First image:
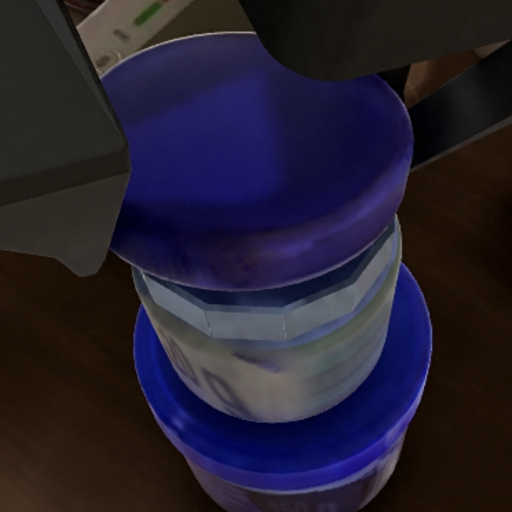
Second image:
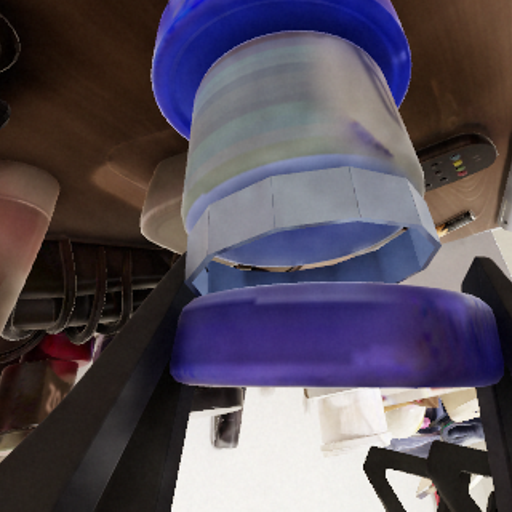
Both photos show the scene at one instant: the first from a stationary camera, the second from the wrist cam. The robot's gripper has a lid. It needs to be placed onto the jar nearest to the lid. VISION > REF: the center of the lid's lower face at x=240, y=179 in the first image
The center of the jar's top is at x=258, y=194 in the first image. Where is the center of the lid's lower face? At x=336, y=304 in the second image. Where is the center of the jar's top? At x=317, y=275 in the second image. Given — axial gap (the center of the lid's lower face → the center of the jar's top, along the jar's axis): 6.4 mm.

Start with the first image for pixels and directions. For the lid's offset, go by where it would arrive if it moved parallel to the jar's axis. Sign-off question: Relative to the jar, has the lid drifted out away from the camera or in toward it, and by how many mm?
In toward the camera, 1.1 mm
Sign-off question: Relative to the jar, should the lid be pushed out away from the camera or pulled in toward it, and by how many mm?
Out away from the camera, 1.1 mm
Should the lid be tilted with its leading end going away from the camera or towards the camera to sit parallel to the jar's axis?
Away
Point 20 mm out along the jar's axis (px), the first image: x=248, y=118
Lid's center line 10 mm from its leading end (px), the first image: x=239, y=134
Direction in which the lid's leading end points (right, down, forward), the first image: [-0.05, 0.61, 0.79]
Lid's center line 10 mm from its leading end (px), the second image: x=337, y=361
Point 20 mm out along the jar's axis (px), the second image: x=332, y=386
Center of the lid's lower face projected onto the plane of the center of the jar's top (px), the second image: x=331, y=272
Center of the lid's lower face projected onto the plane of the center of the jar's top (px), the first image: x=243, y=201
